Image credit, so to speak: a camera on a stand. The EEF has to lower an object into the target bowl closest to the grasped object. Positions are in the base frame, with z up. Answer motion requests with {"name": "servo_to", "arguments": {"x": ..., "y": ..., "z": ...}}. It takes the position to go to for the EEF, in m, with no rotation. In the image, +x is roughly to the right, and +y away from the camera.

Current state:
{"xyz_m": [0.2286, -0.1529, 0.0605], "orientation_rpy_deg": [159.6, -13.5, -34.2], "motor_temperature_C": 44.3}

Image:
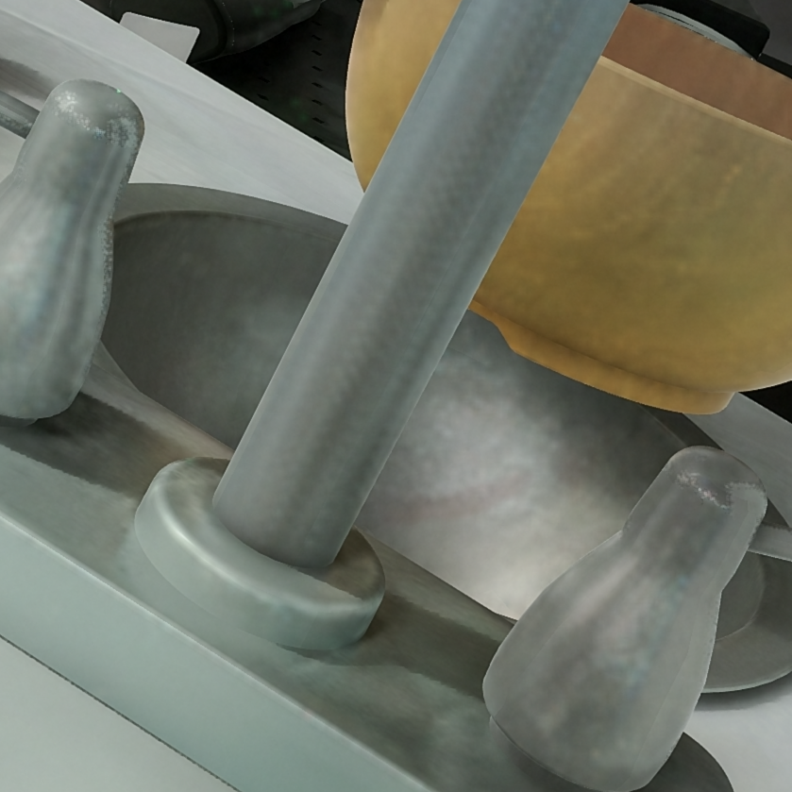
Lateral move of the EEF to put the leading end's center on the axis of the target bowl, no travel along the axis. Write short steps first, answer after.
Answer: Now at [0.2286, -0.1529, 0.0605]
Move by [-0.0143, -0.0193, 0.0000]
x: 0.2286 - 0.0143 = 0.2143
y: -0.1529 - 0.0193 = -0.1722
z: 0.0605 + 0.0000 = 0.0605
=> {"name": "servo_to", "arguments": {"x": 0.2143, "y": -0.1722, "z": 0.0605}}
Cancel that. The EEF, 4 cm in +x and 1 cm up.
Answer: {"name": "servo_to", "arguments": {"x": 0.2686, "y": -0.1529, "z": 0.0705}}
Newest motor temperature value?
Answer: 44.3 C
